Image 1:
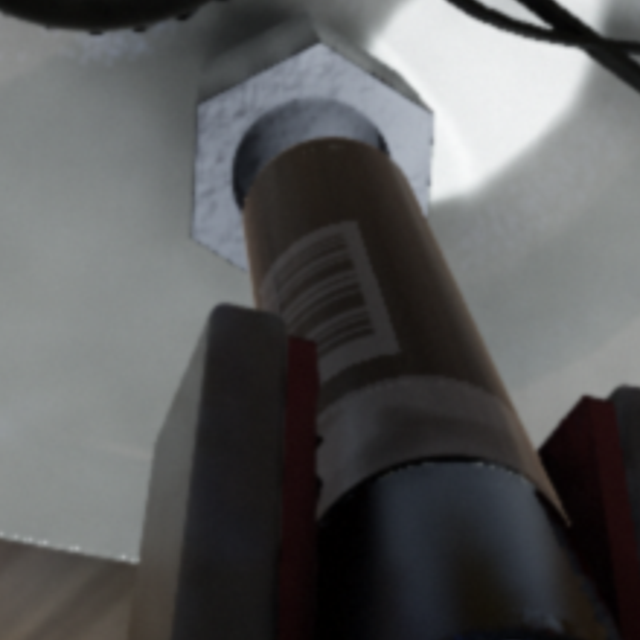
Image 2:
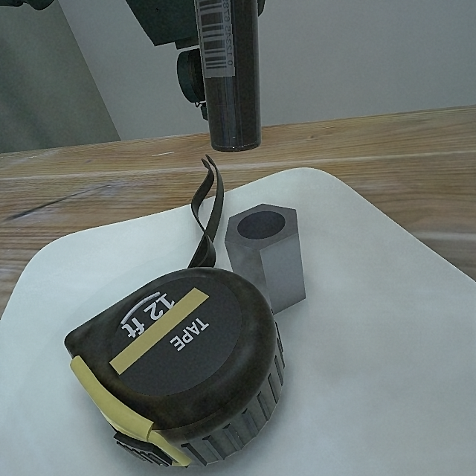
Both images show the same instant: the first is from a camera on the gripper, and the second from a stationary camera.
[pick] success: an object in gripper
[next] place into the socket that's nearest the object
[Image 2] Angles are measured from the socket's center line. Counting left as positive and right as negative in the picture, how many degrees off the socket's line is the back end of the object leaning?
-8°
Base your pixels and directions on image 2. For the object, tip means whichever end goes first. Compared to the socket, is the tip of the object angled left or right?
Left.
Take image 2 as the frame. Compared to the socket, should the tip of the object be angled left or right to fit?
Right.
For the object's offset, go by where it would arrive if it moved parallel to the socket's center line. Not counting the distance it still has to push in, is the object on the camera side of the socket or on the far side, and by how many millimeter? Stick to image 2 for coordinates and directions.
On the camera side, 2 mm.
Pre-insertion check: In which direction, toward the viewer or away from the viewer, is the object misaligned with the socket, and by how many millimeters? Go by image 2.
Toward the viewer, 2 mm
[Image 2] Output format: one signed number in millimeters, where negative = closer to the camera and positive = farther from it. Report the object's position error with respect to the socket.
-2
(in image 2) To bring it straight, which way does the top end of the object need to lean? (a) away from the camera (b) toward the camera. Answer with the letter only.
b
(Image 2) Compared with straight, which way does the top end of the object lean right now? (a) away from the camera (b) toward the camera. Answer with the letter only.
a
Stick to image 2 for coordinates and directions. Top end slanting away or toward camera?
away
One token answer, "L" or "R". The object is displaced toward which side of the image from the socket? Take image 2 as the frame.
L
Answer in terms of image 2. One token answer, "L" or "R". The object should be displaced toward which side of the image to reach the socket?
R
